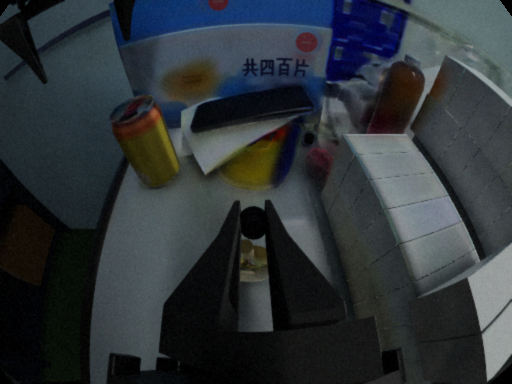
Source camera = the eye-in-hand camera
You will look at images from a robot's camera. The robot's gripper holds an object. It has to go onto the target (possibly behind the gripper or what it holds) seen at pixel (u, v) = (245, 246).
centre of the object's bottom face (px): (253, 230)
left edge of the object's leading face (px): (241, 231)
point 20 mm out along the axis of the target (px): (243, 234)
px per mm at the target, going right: 1.4
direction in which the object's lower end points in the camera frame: [0.01, 0.75, 0.66]
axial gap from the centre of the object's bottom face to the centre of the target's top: 30.3 mm
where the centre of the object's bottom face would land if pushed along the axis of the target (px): (254, 248)
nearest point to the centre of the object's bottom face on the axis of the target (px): (242, 227)
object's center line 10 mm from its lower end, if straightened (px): (253, 222)

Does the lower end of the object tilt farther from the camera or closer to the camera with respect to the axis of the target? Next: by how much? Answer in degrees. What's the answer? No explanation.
closer, 12°

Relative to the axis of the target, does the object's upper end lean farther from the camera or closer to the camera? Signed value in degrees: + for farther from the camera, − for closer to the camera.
12

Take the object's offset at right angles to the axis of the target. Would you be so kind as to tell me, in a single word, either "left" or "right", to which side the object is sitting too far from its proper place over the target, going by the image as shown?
right

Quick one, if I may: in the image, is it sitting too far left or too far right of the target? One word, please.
right
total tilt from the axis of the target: 12°
